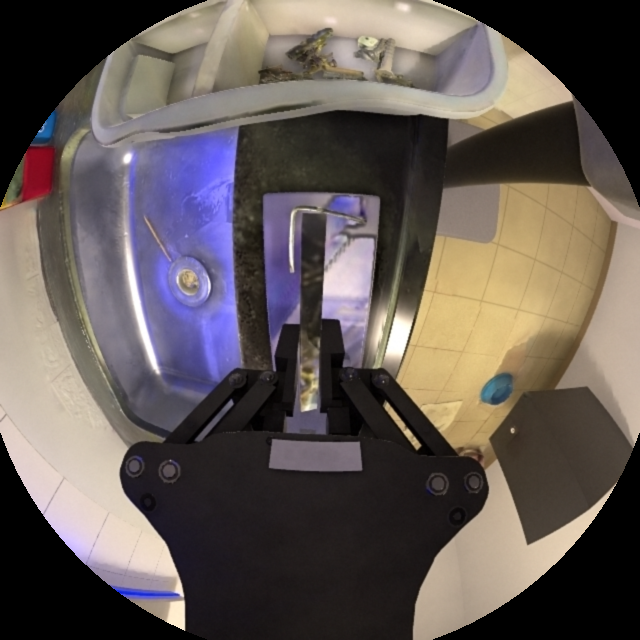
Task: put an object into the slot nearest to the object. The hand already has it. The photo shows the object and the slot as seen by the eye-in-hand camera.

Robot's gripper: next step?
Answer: Swing the object's back end 2° to the left, pivoting on its leading end. Roll it 25° clockwise, as seen from its back end. Shift the object 1.3 mm to the left and 6.1 mm further from the camera. Then push it straight in.
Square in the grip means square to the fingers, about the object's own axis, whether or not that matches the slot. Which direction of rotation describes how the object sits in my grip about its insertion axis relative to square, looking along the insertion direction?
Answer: Counterclockwise
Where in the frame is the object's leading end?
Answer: (308, 409)
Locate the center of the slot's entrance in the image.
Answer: (307, 431)
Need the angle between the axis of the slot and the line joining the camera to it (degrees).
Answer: 36
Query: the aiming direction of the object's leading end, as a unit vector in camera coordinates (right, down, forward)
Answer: [-0.04, 0.89, 0.46]
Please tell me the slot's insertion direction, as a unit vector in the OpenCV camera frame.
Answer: [0.00, 0.89, 0.46]
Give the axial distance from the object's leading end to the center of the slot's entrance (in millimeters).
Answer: 28.2
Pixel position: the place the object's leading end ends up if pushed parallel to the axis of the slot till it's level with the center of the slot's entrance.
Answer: (310, 439)
